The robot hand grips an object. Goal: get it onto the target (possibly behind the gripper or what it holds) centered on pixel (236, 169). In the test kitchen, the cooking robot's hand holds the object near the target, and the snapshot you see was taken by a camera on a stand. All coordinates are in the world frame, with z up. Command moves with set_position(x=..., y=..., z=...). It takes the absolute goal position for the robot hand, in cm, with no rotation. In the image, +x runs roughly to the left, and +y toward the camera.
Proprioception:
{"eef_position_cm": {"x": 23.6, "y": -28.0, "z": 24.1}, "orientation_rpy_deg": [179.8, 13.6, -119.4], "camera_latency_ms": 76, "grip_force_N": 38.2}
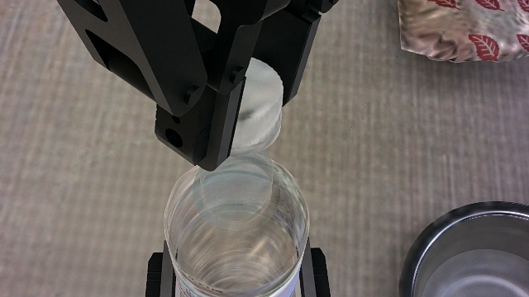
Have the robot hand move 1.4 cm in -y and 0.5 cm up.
set_position(x=23.6, y=-29.4, z=24.6)
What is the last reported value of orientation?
[179.8, 13.6, -119.4]
